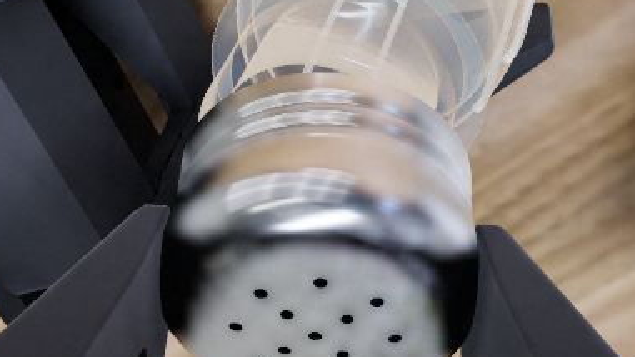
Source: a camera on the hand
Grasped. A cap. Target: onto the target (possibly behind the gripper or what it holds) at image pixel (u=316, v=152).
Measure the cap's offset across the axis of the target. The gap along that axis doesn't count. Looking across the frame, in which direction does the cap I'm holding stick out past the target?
To the right.

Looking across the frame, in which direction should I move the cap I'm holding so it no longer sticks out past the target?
To the left.

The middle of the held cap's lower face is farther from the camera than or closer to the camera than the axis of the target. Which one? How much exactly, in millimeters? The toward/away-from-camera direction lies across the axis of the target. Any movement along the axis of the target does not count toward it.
closer, 0.9 mm

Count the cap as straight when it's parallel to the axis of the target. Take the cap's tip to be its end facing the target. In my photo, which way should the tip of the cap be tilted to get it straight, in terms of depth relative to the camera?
Away from the camera

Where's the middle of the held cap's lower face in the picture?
(326, 180)

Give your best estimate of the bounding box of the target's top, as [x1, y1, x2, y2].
[200, 45, 438, 247]

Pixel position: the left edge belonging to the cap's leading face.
(184, 147)

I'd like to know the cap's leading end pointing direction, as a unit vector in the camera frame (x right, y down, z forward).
[0.03, -0.63, 0.78]

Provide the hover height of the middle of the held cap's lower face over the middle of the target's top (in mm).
5.0 mm

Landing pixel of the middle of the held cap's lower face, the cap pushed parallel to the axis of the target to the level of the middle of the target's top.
(336, 154)

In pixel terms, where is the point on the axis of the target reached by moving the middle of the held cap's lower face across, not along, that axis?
(305, 177)

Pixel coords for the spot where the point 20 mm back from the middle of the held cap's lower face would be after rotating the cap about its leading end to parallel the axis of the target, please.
(277, 303)
